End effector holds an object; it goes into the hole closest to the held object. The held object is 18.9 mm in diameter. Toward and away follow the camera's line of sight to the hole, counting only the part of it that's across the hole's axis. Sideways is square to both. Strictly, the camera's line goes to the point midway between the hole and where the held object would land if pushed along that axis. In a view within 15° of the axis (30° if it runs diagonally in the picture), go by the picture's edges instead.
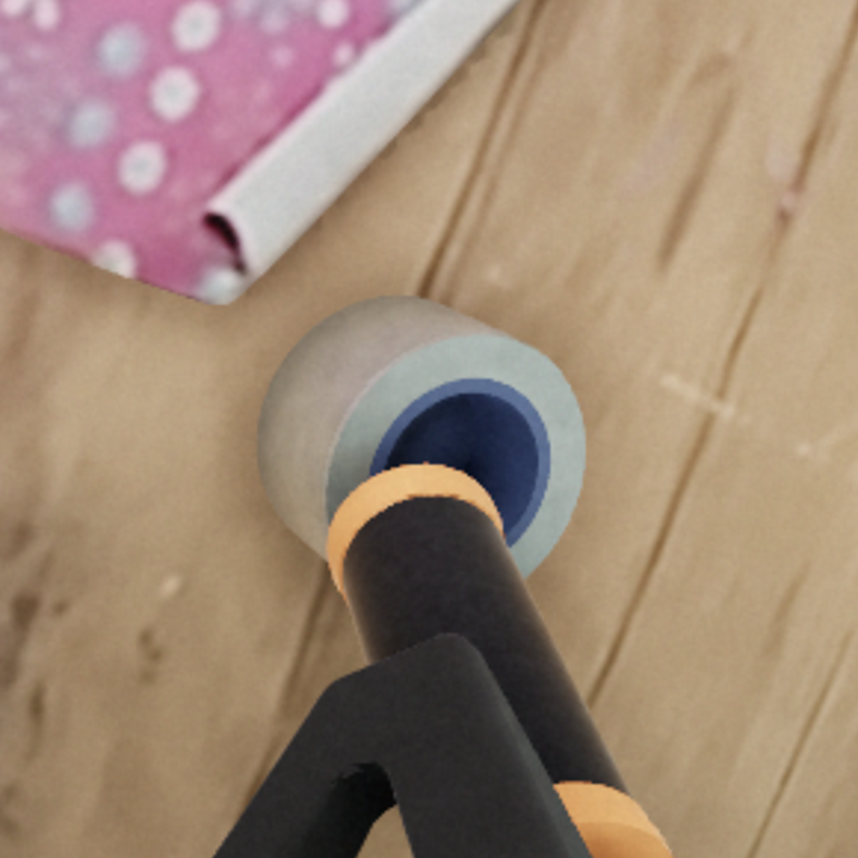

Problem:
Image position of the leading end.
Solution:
(412, 537)

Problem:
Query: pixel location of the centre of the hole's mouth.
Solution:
(461, 478)

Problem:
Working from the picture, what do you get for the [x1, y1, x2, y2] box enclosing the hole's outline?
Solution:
[381, 392, 537, 562]

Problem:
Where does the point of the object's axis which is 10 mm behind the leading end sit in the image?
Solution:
(432, 588)

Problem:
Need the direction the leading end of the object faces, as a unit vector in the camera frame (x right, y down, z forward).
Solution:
[-0.21, -0.32, 0.92]

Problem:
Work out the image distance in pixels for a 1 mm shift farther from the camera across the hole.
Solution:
7.1

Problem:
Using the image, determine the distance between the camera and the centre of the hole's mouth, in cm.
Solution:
17.2 cm

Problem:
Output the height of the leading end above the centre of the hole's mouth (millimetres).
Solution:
7

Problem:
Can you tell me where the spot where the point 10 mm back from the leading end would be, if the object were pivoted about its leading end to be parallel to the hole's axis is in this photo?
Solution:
(456, 570)

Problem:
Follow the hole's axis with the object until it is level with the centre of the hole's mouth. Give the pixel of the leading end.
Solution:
(384, 516)

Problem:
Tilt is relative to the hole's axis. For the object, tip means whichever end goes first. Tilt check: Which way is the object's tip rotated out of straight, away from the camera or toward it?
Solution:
The tip is rotated 5.3° away from the camera.

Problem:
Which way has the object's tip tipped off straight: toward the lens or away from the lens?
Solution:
Away from the lens, by 5.3°.

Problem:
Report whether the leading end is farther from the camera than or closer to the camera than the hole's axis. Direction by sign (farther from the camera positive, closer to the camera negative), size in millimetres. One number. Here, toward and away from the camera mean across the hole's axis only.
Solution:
-6

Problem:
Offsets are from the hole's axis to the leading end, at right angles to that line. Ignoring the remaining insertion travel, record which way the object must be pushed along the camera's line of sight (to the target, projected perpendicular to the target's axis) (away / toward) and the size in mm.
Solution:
Away, 6 mm

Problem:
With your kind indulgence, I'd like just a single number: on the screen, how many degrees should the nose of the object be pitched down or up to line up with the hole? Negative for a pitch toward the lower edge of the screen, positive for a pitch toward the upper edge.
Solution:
-17.0°
